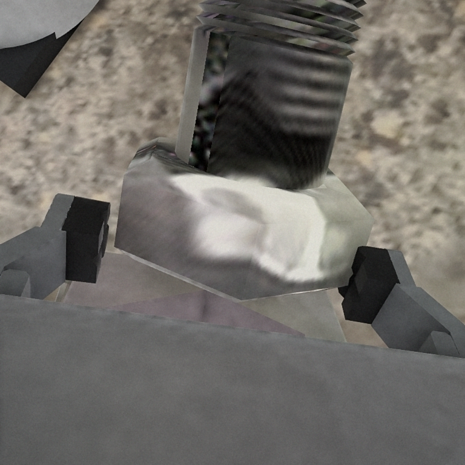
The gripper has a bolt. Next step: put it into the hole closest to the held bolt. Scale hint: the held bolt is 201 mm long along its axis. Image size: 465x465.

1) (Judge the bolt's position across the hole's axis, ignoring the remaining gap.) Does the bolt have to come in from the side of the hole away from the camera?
Yes
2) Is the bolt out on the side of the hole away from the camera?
Yes
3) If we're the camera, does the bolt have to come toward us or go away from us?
toward us
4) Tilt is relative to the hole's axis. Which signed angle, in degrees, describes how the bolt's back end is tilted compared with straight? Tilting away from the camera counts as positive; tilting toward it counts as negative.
+4°
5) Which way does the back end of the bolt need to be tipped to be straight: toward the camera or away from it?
The back end needs to be tipped toward the camera.
